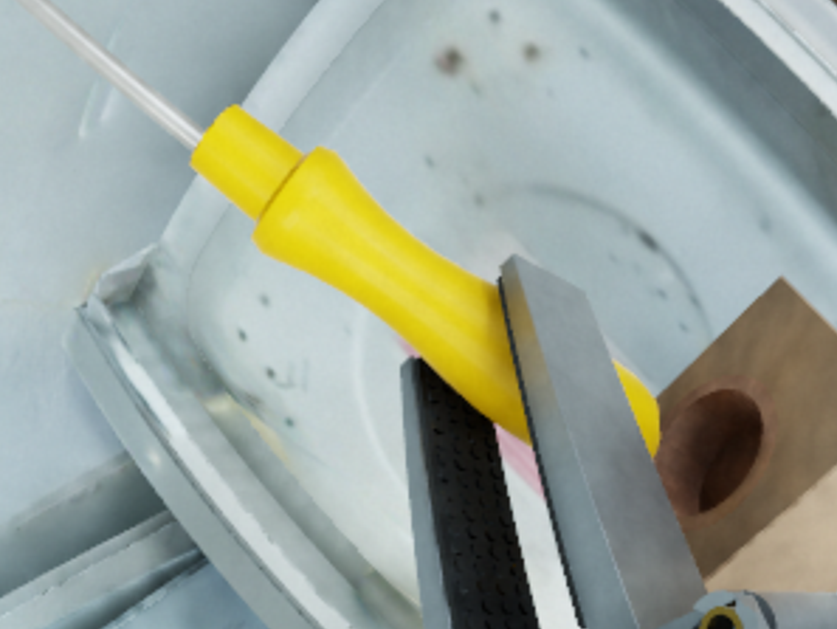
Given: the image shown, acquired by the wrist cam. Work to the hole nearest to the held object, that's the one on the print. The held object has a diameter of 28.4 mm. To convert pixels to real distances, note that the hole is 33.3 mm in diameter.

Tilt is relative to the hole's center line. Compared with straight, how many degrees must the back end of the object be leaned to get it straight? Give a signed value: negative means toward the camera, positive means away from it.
-2°
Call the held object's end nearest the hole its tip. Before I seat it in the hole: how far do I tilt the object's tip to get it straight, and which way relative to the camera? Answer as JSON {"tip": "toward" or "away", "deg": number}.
{"tip": "away", "deg": 2}
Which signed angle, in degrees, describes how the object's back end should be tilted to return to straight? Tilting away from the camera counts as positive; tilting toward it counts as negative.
-2°
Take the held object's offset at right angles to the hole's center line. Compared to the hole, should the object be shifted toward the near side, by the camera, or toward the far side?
Toward the near side, 16.3 mm.
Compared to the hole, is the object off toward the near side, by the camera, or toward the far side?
Toward the far side, 16.3 mm.
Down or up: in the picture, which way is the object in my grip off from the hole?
down
